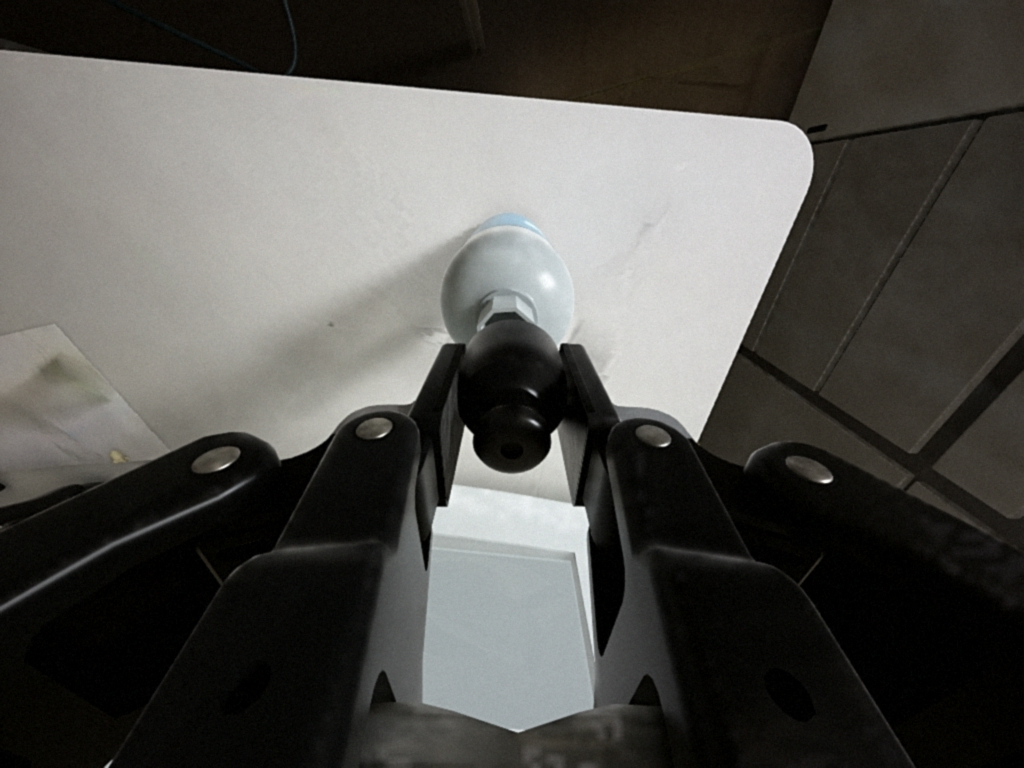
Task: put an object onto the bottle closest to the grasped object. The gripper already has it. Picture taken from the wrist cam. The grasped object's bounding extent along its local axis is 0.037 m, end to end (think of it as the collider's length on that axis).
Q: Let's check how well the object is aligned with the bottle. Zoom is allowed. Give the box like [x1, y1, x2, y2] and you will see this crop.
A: [390, 240, 670, 520]
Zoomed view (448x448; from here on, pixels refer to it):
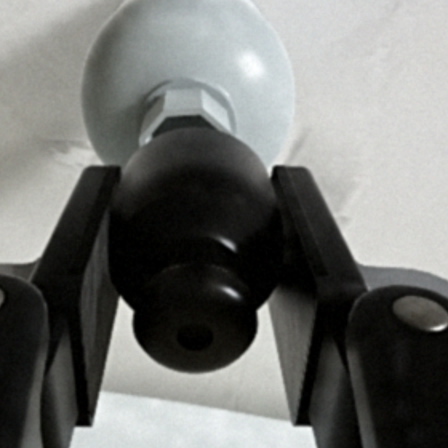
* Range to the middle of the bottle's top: 12.1 cm
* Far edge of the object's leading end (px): (194, 261)
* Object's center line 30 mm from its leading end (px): (195, 302)
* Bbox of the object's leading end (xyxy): [118, 124, 271, 261]
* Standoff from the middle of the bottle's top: 28.8 mm
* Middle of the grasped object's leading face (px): (195, 198)

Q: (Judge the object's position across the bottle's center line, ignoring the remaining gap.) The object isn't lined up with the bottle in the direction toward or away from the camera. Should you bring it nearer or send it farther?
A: Farther

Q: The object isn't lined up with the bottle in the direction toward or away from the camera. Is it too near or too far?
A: Too near
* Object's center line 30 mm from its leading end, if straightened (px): (196, 302)
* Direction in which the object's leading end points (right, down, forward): [0.00, -0.51, 0.86]
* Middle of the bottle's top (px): (186, 153)
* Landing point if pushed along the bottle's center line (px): (194, 141)
